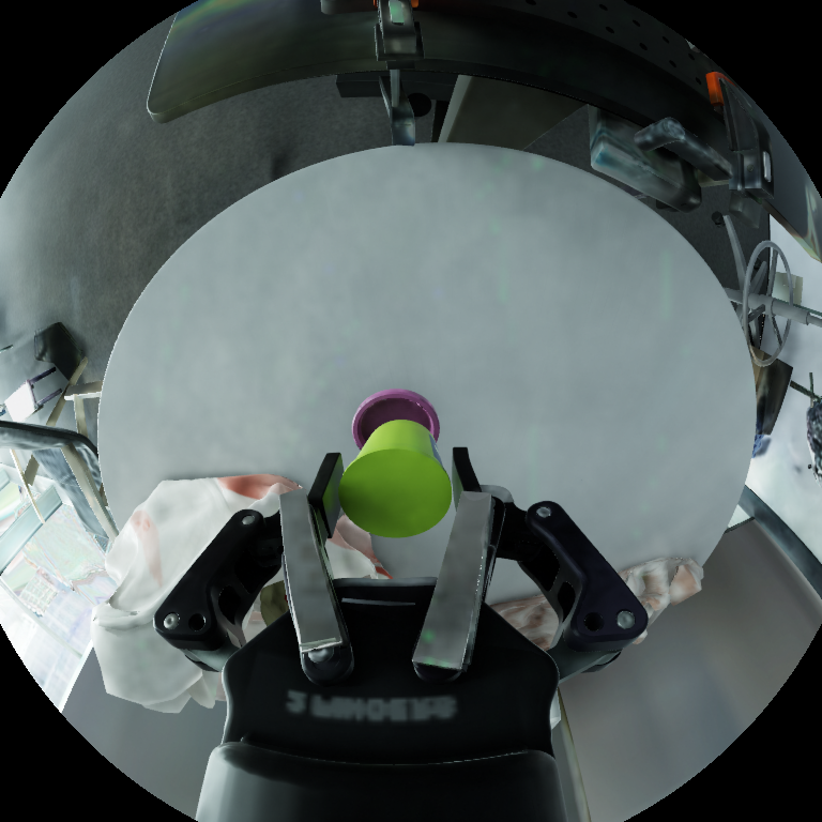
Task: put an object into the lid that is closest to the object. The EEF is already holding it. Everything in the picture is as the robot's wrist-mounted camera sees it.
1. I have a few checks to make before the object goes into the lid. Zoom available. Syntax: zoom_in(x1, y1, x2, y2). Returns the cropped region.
zoom_in(320, 370, 500, 550)
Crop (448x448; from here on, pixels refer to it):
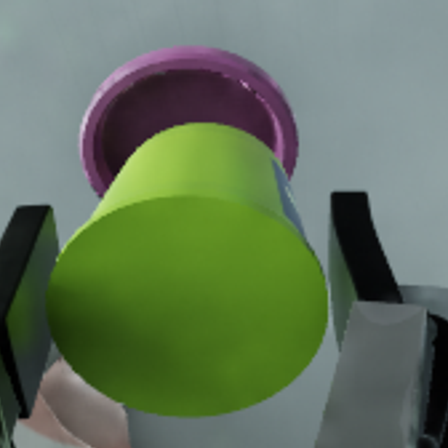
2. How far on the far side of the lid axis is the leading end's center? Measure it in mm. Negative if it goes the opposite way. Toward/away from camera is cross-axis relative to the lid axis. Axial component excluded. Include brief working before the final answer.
Leading end at [203, 197], lid at [188, 151]
Gap along the axis ≈ 13.1 mm
Pushed straight in, it lands at [204, 168]
Its miss has a component of 15.8 px away from the camera
Scale that way ≈ 3.79 px/mm
Offset = 15.8 / 3.79 = 4.2 mm
Final answer: 4.2
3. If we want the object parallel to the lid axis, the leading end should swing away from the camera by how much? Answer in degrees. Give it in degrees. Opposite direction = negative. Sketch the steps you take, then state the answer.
Leading end at [203, 197]
30 mm back along its center line: [199, 265]
If it were straight, that would be at [200, 280]
The difference has a component of 14.1 px toward the camera
At about 4.31 px/mm, that's 14.1 / 4.31 = 3.3 mm
Its rear end leans asin(3.3 / 30) = 6° that way, so its leading end points away from the camera
Final answer: -6
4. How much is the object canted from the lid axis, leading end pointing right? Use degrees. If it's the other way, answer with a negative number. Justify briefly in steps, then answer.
Leading end at [203, 197]
30 mm back along its center line: [199, 265]
If it were straight, that would be at [200, 280]
The difference has a component of 2.3 px left
At about 5.41 px/mm, that's 2.3 / 5.41 = 0.4 mm
Its rear end leans asin(0.4 / 30) = 1° that way, so its leading end points right
Final answer: 1
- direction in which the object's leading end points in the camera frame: [0.00, -0.31, 0.95]
